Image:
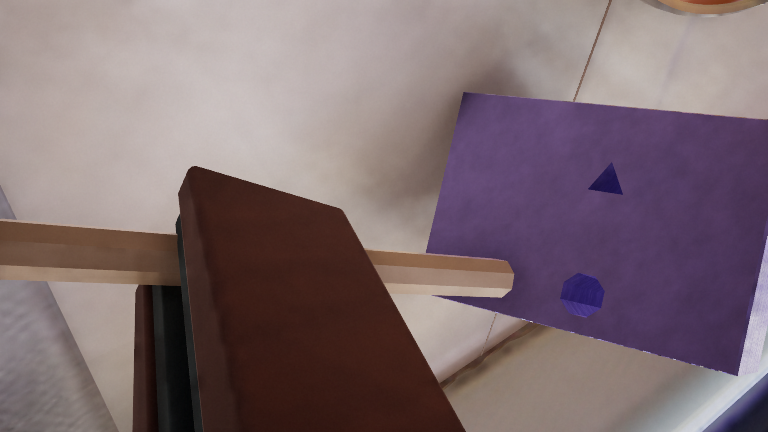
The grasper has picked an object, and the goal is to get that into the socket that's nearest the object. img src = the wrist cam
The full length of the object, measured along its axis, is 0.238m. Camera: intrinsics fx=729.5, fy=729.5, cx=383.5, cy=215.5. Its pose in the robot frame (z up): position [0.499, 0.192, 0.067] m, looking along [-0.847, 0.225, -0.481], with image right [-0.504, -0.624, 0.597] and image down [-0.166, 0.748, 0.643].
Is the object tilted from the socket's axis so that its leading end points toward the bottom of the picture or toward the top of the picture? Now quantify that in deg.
up, 7°
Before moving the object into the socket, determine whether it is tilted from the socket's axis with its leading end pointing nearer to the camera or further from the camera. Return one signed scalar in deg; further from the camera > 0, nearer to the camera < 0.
-16
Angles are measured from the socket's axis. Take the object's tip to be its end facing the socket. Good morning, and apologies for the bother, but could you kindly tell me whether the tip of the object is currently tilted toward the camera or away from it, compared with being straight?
Toward
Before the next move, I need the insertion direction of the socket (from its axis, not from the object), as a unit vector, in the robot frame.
[-1.00, 0.00, 0.00]
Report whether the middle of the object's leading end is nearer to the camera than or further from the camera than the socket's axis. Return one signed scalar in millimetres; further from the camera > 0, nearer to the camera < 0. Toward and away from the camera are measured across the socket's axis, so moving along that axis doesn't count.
+7
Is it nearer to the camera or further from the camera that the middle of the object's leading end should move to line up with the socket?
nearer
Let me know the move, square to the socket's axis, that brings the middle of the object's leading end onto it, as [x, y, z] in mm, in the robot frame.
[0.0, -4.1, 5.5]
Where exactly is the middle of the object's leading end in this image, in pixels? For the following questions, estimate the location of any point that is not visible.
(498, 278)
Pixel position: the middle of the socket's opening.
(582, 294)
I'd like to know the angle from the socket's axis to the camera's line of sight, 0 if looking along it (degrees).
16°
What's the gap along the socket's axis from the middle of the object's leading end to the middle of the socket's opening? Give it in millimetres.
28 mm
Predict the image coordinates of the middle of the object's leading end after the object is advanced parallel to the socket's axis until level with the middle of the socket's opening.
(548, 290)
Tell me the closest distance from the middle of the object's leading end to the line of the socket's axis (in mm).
7 mm
